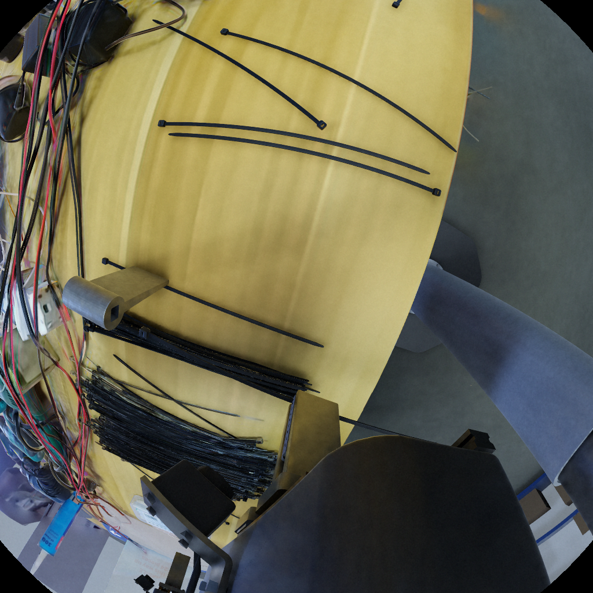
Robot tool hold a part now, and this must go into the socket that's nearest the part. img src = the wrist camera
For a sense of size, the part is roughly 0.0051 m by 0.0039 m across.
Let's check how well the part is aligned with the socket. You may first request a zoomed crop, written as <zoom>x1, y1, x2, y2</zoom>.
<zoom>100, 260, 200, 360</zoom>
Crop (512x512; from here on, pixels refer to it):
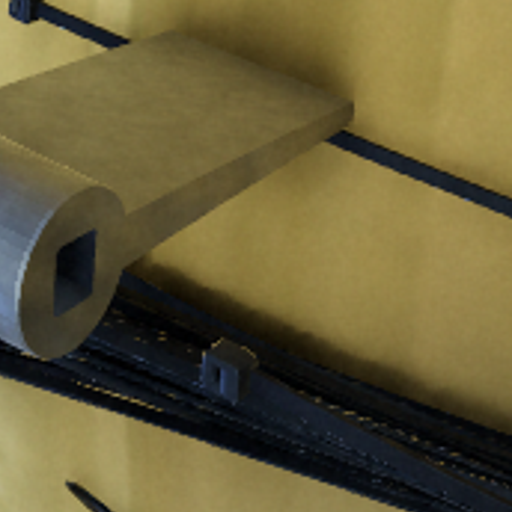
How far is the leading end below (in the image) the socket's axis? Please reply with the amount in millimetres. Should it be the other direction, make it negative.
2.2
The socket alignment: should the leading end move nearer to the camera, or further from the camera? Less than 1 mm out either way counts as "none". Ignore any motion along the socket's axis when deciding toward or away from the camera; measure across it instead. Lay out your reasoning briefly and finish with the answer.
Leading end at [210, 359], socket at [74, 273]
Gap along the axis ≈ 17.8 mm
Pushed straight in, it lands at [87, 301]
Its miss has a component of 22.7 px further from the camera
Scale that way ≈ 4.42 px/mm
Offset = 22.7 / 4.42 = 5.1 mm
Answer: nearer
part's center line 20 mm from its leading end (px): [358, 441]
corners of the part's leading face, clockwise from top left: [201, 349], [221, 333], [218, 369], [198, 386]
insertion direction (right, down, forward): [-0.94, -0.34, -0.06]
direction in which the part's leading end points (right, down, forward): [-0.92, -0.40, -0.03]
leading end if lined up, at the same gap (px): [199, 333]
